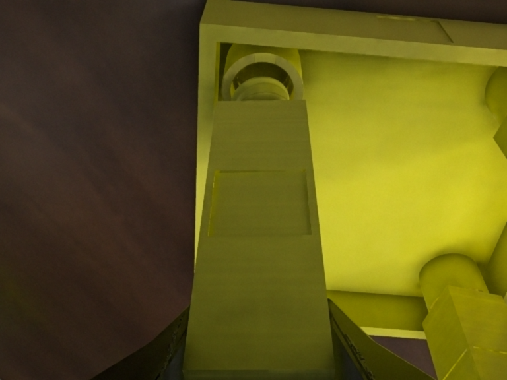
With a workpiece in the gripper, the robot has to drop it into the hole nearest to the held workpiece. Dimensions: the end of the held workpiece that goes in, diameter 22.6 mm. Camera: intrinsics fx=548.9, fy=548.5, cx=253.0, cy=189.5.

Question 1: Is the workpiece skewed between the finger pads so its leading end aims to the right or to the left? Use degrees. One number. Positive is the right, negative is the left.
0

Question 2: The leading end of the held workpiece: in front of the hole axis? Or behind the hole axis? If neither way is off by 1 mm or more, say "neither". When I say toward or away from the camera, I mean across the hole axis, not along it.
neither

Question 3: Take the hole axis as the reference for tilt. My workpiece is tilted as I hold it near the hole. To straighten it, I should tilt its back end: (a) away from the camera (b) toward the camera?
b

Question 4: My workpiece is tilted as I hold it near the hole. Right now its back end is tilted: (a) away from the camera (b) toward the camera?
a

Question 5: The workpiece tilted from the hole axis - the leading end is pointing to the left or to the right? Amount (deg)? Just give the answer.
Left, 1°

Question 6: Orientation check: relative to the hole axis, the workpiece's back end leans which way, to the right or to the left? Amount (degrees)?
Right, 1°

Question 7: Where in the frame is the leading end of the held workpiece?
(262, 98)

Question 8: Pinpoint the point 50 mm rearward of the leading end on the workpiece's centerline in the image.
(261, 182)

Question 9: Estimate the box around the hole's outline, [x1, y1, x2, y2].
[230, 61, 294, 120]

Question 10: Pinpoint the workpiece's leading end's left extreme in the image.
(235, 97)

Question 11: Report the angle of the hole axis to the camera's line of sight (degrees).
26°

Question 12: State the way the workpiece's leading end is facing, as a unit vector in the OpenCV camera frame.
[0.01, -0.65, 0.76]

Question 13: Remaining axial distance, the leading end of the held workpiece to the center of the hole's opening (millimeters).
4.7 mm

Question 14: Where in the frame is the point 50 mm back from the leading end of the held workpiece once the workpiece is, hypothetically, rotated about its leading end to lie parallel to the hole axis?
(259, 171)

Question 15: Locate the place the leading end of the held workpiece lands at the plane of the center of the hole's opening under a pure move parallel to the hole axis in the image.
(262, 93)
